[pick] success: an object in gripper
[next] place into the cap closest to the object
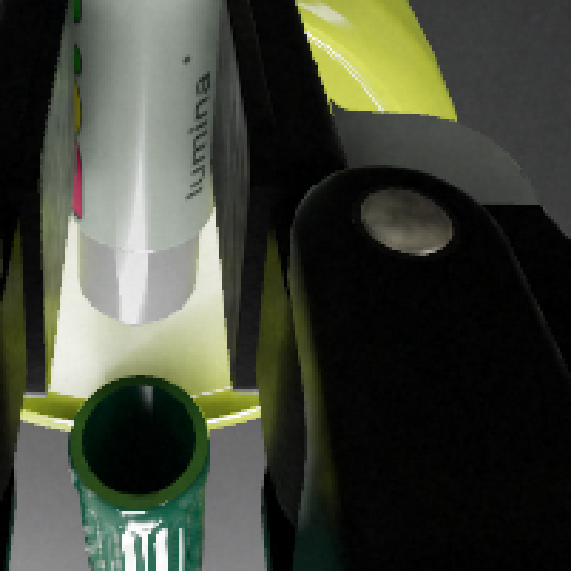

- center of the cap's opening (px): [139, 437]
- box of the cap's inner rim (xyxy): [82, 385, 195, 494]
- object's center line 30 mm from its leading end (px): [141, 113]
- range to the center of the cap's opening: 13.4 cm

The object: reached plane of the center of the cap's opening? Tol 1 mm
no
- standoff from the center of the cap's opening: 24 mm
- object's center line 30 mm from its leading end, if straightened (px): [123, 114]
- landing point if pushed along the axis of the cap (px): [143, 449]
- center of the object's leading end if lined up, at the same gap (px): [131, 308]

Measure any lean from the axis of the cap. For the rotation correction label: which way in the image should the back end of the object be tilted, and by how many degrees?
Left, 3.5°

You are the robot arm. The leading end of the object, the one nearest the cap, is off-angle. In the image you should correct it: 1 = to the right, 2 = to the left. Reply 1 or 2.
1

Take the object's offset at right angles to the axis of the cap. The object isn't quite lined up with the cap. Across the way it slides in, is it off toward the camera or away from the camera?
toward

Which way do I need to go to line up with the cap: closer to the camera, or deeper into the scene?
Deeper into the scene.

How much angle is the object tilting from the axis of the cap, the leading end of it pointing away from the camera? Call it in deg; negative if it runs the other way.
-0.1
